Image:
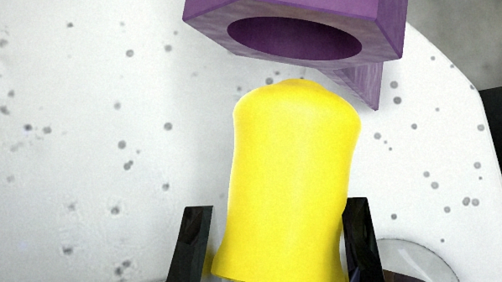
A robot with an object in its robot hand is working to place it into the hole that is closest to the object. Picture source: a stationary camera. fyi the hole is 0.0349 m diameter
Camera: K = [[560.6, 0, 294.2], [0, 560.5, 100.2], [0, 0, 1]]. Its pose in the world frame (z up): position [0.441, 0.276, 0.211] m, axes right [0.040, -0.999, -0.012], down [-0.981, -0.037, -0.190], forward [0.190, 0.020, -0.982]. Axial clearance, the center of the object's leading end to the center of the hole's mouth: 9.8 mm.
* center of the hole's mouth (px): [294, 40]
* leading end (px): [302, 81]
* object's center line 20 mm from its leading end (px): [292, 158]
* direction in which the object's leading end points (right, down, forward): [0.13, -0.97, 0.19]
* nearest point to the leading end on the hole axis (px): [289, 77]
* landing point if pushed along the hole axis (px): [307, 45]

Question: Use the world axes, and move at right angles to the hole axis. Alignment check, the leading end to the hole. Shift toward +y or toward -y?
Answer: +y

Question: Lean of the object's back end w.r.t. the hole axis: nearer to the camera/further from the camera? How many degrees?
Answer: 0°

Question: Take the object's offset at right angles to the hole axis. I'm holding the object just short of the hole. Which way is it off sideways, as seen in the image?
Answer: Right.

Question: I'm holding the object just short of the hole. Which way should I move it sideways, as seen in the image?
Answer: Left.

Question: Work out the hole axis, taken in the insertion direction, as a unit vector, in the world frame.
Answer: [1.00, -0.09, 0.00]

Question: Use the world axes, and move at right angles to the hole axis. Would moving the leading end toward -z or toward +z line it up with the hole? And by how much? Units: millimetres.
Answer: 2.6 mm +z

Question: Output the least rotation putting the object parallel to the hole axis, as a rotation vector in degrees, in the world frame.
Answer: [0, 0, 0]

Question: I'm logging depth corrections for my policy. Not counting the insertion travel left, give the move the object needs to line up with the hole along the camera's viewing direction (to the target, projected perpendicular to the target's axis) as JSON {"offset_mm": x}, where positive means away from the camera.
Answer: {"offset_mm": -2.4}

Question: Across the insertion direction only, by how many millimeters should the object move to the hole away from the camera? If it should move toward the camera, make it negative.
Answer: -2.4 mm
